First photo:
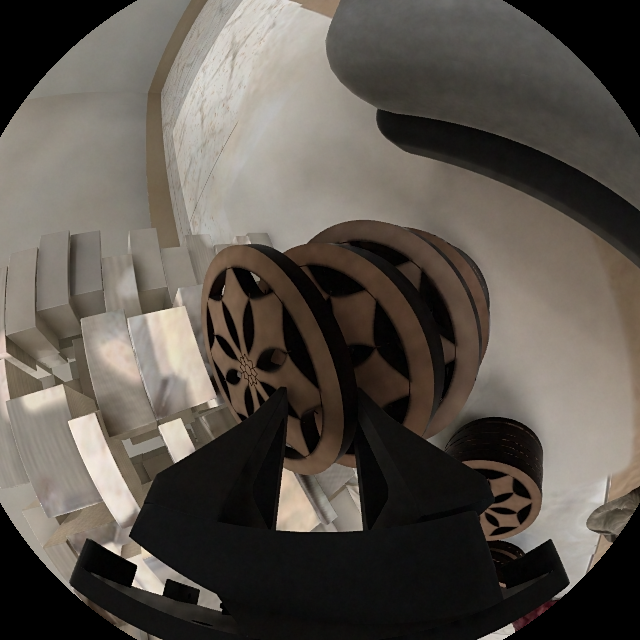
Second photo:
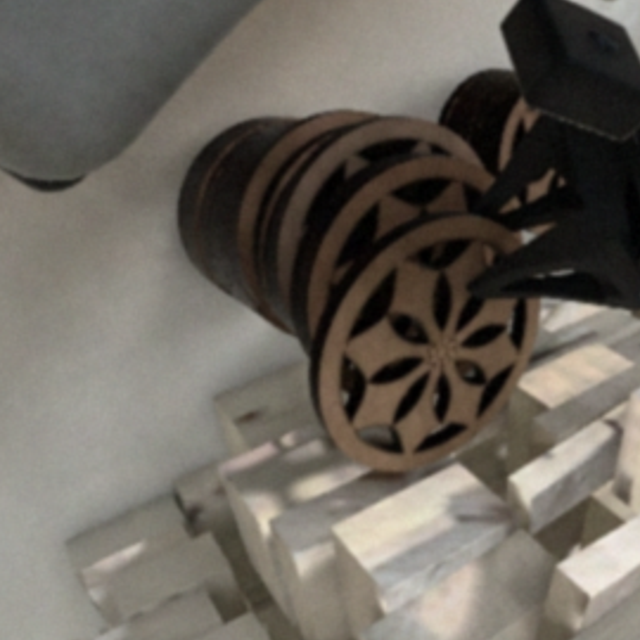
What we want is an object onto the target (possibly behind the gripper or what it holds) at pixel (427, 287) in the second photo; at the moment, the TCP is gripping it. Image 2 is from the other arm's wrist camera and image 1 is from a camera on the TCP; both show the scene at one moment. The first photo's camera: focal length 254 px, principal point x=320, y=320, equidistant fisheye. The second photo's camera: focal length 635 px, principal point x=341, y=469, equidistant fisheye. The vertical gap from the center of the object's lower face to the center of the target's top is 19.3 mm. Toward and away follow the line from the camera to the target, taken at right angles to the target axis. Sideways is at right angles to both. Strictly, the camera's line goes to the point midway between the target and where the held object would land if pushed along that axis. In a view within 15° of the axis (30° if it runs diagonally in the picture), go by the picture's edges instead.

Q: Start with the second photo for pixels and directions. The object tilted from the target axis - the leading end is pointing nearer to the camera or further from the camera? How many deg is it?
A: Nearer, 2°
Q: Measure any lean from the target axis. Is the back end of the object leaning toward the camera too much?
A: No
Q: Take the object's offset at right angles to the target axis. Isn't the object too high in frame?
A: No
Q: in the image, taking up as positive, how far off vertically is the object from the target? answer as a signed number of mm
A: -24.2 mm
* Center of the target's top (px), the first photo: x=315, y=368
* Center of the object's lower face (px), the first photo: x=262, y=364
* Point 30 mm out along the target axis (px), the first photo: x=272, y=388
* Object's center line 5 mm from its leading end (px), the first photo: x=255, y=367
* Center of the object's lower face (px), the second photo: x=430, y=344
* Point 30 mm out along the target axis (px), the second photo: x=464, y=307
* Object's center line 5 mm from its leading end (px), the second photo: x=436, y=348
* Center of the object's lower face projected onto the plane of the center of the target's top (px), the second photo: x=407, y=330
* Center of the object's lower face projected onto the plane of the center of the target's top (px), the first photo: x=287, y=355
